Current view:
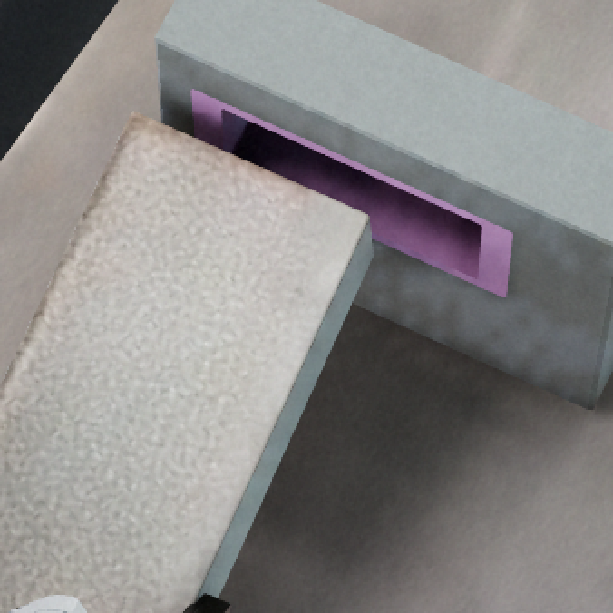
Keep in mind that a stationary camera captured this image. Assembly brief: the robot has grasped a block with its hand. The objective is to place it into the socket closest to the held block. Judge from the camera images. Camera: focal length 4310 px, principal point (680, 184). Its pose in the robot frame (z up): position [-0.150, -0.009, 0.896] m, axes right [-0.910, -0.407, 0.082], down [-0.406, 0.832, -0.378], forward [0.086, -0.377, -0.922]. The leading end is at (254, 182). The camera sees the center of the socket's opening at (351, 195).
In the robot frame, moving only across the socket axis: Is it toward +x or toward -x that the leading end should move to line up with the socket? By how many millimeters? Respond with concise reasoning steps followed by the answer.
Move to the right ≈ 18.9 mm, along [-0.98, 0.00, -0.17]
Move further from the camera ≈ -5.5 mm, along [0.17, 0.00, -0.98]
x: 18.9 × -0.98 + -5.5 × 0.17 = -19.5 mm
Answer: -x, 19.5 mm
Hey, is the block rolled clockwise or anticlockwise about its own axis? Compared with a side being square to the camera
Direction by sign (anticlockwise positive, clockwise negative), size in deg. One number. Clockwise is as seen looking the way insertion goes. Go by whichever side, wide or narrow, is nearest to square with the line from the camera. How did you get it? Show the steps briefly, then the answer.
Across its leading end, its midline runs from (136, 130) to (373, 235)
Square to the camera, that would run from (137, 123) to (372, 241)
So it's rolled about 11° anticlockwise
Answer: 11
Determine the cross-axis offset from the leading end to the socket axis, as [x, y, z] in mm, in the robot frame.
[-19.5, 0.0, 2.1]
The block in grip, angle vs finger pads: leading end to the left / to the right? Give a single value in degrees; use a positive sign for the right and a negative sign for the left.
2
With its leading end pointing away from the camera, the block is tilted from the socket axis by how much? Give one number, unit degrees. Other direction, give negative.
-4
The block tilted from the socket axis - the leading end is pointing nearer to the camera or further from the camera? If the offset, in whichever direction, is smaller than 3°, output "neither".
nearer
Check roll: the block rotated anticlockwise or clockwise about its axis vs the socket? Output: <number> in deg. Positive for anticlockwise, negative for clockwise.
0
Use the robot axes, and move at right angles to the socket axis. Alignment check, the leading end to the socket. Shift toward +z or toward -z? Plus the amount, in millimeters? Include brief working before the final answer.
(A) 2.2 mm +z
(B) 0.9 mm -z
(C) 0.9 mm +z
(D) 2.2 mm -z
Move to the right ≈ 18.9 mm, along [-0.98, 0.00, -0.17]
Move further from the camera ≈ -5.5 mm, along [0.17, 0.00, -0.98]
z: 18.9 × -0.17 + -5.5 × -0.98 = 2.2 mm
Answer: A
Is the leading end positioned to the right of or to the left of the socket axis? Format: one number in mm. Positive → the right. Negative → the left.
-18.9
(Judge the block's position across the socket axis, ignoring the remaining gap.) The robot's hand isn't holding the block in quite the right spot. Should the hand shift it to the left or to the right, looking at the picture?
It should shift it to the right.
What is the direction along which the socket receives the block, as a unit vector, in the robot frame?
[0.00, -1.00, 0.00]
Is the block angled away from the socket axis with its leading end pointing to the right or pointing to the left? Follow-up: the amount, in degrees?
left, 1°
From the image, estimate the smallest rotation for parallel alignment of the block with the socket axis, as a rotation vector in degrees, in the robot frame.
[4, 0, 0]
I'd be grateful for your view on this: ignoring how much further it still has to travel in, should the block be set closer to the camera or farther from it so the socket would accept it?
closer
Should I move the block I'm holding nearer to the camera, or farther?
I should move it nearer.
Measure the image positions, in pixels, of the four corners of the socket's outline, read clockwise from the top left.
(221, 108), (483, 225), (477, 279), (223, 165)
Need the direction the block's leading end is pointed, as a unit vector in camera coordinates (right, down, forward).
[0.41, -0.86, 0.31]
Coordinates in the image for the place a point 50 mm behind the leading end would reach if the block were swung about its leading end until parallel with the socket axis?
(146, 386)
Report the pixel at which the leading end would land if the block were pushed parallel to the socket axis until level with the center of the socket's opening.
(266, 160)
